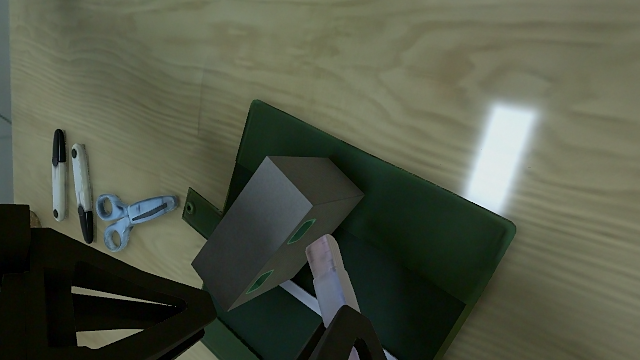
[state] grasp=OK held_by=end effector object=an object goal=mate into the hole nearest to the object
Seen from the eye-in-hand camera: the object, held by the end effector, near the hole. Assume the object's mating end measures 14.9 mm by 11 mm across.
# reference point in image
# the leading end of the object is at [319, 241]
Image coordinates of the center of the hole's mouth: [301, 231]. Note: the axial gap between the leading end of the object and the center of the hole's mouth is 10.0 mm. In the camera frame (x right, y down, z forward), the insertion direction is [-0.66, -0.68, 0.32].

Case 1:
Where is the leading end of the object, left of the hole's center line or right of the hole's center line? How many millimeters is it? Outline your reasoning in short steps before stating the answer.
Leading end at [319, 241], hole at [301, 231]
Gap along the axis ≈ 10.0 mm
Pushed straight in, it lands at [306, 227]
Its miss has a component of 6.7 px right
Scale that way ≈ 1.95 px/mm
Offset = 6.7 / 1.95 = 3.4 mm
=> 3.4 mm right
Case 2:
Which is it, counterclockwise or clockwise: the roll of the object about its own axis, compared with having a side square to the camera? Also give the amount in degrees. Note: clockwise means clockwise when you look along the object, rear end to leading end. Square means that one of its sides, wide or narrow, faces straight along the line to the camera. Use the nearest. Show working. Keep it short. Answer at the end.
Across its leading end, its midline runs from [309, 248] to [330, 234]
Square to the camera, that would run from [306, 245] to [333, 237]
So it's rolled about 30° counterclockwise
=> 30° counterclockwise
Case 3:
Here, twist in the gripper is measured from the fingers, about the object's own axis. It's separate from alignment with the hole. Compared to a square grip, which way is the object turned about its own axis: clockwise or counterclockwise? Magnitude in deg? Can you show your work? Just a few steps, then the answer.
Across its leading end, its midline runs from [309, 248] to [330, 234]
Square in the fingers, that would run from [311, 249] to [328, 233]
So it's rolled about 14° clockwise
=> 14° clockwise
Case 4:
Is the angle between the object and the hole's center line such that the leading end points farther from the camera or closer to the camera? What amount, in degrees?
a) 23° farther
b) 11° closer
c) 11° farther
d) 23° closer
a
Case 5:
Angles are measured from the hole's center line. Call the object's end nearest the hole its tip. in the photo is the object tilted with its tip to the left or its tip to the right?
right
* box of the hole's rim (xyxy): [286, 219, 316, 244]
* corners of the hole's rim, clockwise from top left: [304, 222], [316, 219], [299, 239], [286, 244]
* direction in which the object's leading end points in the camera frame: [-0.24, -0.71, 0.66]
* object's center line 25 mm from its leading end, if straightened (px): [353, 279]
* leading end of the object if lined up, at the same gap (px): [314, 245]
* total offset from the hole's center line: 3.5 mm
